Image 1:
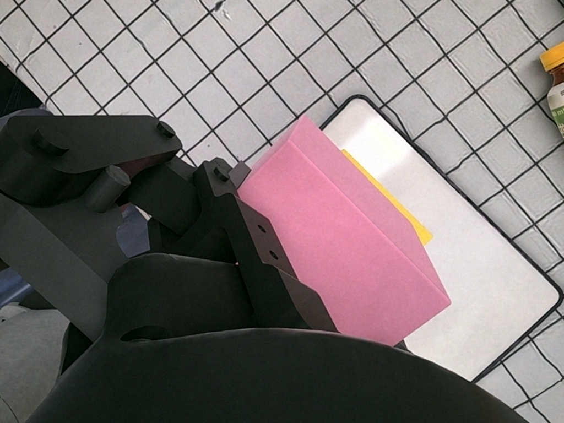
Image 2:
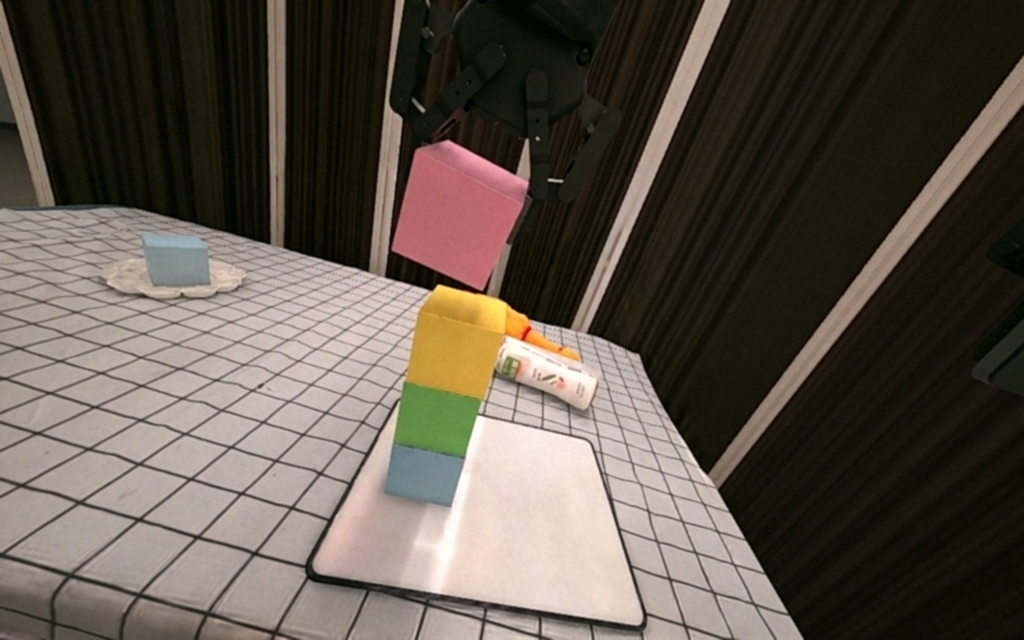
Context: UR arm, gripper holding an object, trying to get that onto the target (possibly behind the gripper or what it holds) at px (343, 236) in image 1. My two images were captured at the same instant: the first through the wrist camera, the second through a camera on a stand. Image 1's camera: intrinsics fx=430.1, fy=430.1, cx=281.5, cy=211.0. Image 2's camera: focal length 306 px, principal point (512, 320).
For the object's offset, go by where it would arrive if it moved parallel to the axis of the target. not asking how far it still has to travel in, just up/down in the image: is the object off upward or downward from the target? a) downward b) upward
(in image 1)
b
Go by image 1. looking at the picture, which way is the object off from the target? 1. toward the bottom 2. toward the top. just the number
2
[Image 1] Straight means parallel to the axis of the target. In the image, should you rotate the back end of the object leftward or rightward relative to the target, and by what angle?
Rightward, 2°
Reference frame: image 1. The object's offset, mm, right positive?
-21.5 mm
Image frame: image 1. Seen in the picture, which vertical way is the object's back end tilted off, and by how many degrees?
Down, 15°
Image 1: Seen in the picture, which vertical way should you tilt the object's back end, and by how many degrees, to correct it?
Up, 15°
